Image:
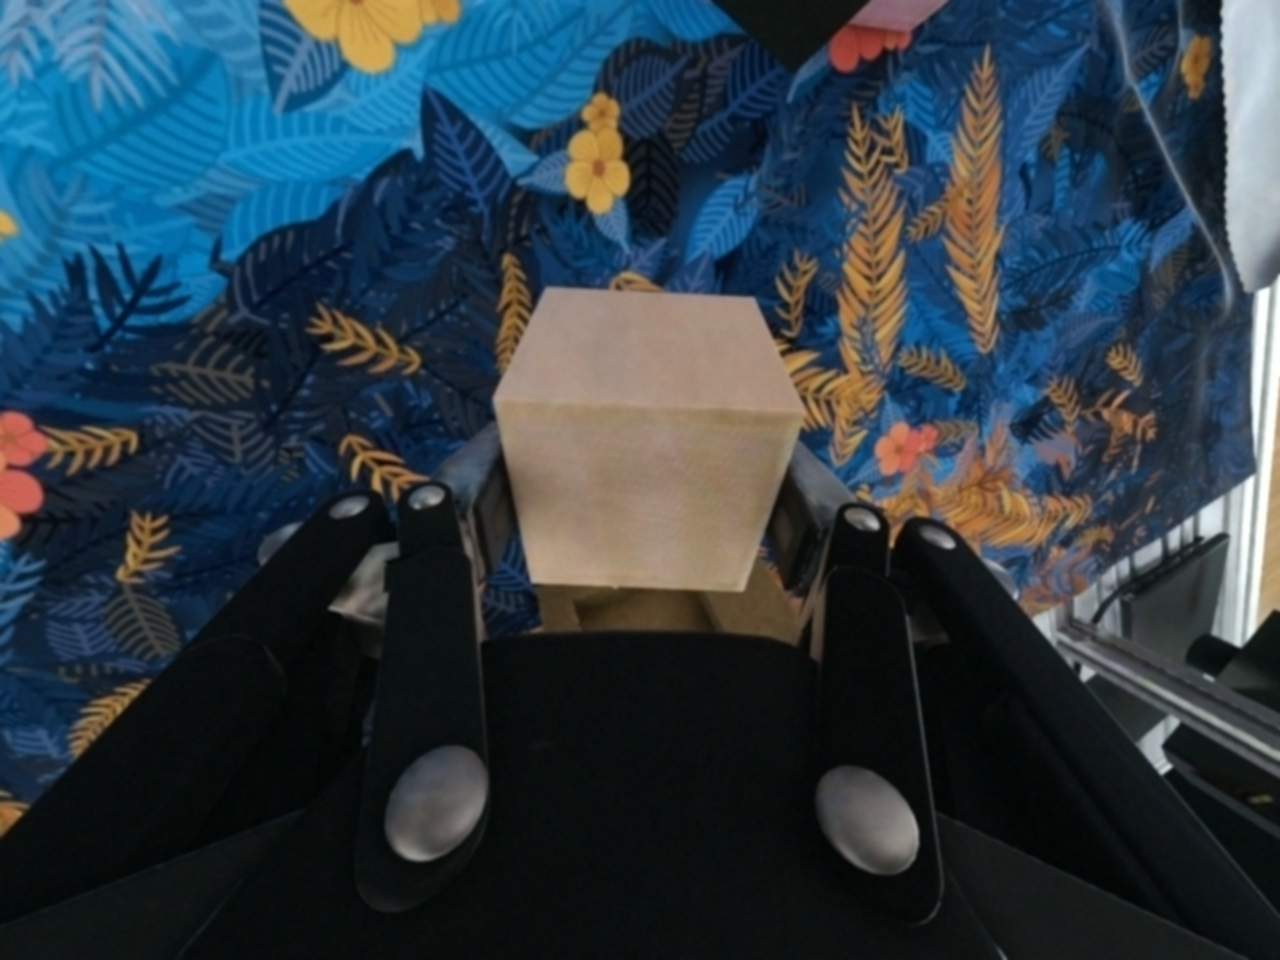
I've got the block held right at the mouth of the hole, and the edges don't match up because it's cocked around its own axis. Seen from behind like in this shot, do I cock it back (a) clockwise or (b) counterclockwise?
b

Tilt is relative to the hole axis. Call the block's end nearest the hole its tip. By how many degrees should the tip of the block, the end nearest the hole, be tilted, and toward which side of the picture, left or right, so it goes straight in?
7° to the right

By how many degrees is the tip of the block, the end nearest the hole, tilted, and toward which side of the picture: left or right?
7° to the left

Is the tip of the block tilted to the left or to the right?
The tip is tilted to the left.
